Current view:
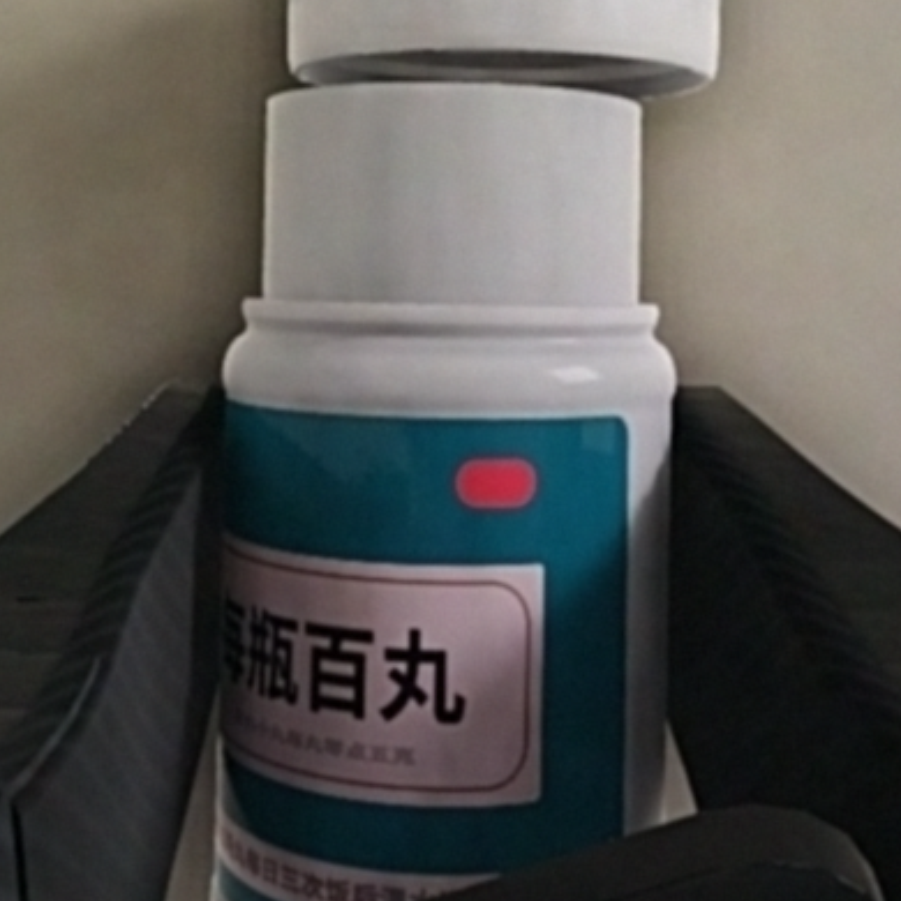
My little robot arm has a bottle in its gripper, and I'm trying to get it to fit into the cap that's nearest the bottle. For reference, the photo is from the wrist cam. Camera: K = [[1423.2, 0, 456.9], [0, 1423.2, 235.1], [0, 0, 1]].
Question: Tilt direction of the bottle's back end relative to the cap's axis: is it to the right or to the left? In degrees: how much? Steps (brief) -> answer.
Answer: Leading end at (454, 108)
50 mm back along its center line: (442, 721)
If it were straight, that would be at (440, 719)
The difference has a component of 2.8 px to the right
At about 12.29 px/mm, that's 2.8 / 12.29 = 0.2 mm
Its back end leans asin(0.2 / 50) = 0° that way
Answer: 0°
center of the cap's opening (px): (501, 79)
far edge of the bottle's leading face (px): (456, 127)
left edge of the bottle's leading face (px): (269, 105)
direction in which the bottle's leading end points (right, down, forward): [0.02, -1.00, 0.03]
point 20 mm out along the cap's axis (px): (496, 318)
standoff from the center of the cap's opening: 2.7 mm
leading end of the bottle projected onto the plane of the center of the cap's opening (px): (454, 75)
